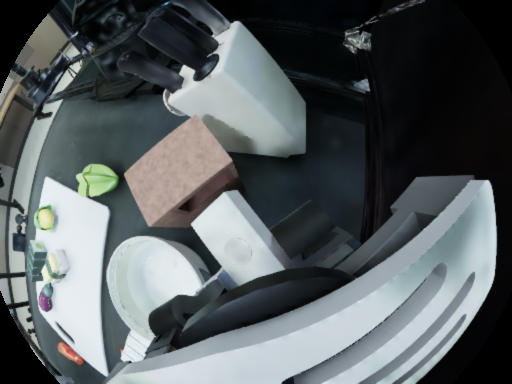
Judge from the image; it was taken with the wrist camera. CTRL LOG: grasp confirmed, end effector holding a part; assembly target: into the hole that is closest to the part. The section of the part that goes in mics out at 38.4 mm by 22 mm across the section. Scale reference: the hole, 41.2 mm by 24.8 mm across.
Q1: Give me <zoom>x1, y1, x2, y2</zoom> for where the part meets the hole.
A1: <zoom>110, 120, 300, 310</zoom>
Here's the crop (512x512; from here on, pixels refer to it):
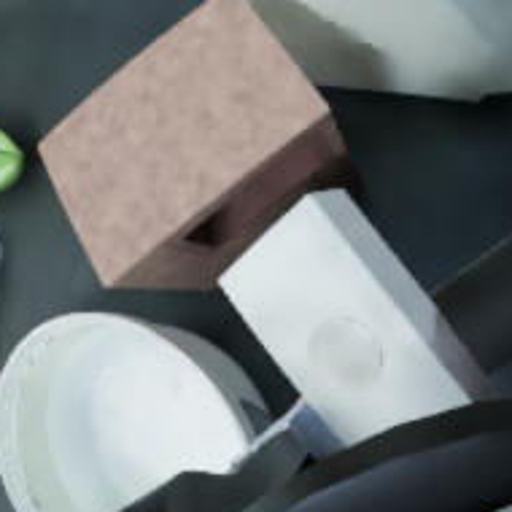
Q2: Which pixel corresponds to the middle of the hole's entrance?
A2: (256, 199)
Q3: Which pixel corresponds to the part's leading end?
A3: (279, 233)
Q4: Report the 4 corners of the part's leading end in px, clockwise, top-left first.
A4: (215, 280), (307, 191), (343, 186), (257, 265)
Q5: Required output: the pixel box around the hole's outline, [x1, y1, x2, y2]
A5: [181, 141, 322, 247]
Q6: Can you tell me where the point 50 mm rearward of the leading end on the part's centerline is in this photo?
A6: (391, 379)
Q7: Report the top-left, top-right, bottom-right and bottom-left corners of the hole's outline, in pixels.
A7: (181, 239), (306, 141), (322, 165), (215, 247)
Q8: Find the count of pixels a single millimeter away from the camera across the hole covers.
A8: 1.1
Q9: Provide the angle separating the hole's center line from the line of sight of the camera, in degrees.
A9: 71.8 deg
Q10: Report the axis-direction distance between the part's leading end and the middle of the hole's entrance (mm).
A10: 11 mm
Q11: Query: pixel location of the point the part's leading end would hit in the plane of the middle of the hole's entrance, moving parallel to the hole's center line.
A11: (257, 202)
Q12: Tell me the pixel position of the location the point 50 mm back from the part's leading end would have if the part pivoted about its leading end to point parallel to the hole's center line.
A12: (389, 381)
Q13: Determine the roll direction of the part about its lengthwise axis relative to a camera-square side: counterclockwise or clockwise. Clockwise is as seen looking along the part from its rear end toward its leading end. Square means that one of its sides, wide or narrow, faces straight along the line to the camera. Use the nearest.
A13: Counterclockwise
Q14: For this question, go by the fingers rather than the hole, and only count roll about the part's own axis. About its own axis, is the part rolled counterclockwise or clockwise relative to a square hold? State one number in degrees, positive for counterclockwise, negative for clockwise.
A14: 15.3
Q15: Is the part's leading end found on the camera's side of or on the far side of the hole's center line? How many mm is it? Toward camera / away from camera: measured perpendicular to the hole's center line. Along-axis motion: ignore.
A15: Hard to tell from this view: somewhere between 5 mm to the camera's side and 6 mm to the far side. I'd look again from closer, or from another side.
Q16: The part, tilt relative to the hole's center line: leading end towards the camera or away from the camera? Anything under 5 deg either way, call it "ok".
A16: ok
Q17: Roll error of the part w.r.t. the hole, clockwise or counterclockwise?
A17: Counterclockwise
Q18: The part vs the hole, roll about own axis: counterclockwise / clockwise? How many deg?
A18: Counterclockwise, 20.9 deg
